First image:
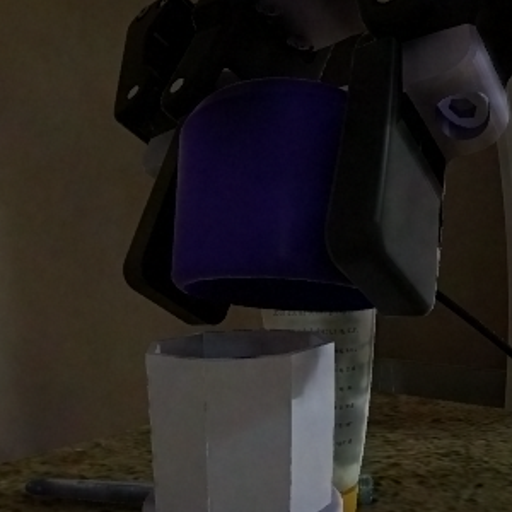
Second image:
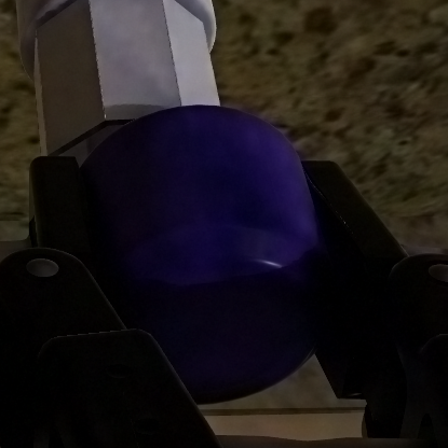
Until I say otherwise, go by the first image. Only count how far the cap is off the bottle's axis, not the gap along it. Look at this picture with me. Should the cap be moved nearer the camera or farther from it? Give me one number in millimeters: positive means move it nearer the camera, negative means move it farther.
-0.7 mm
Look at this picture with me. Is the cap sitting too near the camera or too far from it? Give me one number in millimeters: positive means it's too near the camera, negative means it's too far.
+0.7 mm
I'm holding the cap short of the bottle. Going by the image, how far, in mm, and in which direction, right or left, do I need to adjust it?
7.8 mm, left
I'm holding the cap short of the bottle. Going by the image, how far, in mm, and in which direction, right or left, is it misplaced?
7.8 mm, right
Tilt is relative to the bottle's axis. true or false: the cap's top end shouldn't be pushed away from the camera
true
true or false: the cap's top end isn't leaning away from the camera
false
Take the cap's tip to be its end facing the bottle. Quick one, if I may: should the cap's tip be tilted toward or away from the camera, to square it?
Away
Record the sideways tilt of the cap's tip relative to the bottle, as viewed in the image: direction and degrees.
Left, 7°
